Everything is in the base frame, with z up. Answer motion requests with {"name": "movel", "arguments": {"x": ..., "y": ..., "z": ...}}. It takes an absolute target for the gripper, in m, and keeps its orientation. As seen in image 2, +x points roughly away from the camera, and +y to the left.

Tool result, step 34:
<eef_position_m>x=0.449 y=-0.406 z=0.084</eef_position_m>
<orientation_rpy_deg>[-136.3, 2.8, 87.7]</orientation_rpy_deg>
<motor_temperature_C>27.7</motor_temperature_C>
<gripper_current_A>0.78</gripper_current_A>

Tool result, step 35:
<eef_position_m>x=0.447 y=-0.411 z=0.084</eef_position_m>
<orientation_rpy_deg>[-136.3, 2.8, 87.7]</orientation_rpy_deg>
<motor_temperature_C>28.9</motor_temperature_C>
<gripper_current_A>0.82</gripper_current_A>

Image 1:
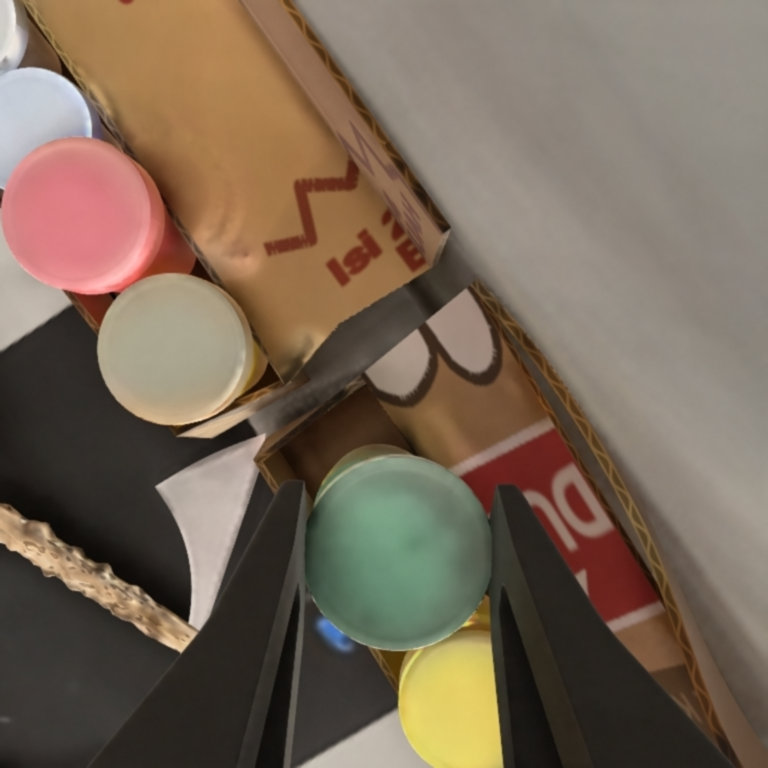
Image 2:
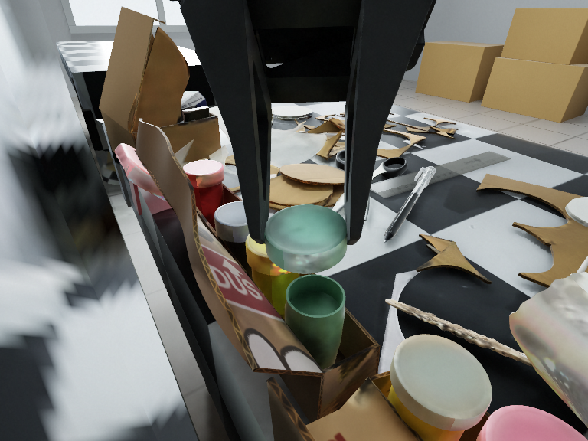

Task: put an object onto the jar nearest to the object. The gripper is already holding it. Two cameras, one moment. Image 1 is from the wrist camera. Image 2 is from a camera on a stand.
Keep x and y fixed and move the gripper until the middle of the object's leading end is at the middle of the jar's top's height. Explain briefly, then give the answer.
Now at x=0.447 y=-0.411 z=0.084
Move by x=0.000 y=0.000 z=-0.026
x: 0.447 + 0.000 = 0.447
y: -0.411 + 0.000 = -0.411
z: 0.084 - 0.026 = 0.058
Final answer: {"name": "movel", "arguments": {"x": 0.447, "y": -0.411, "z": 0.058}}

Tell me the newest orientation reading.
[-136.3, 2.8, 87.7]

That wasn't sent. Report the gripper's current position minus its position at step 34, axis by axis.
x=-0.002 y=-0.005 z=0.000

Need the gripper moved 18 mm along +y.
{"name": "movel", "arguments": {"x": 0.447, "y": -0.393, "z": 0.084}}
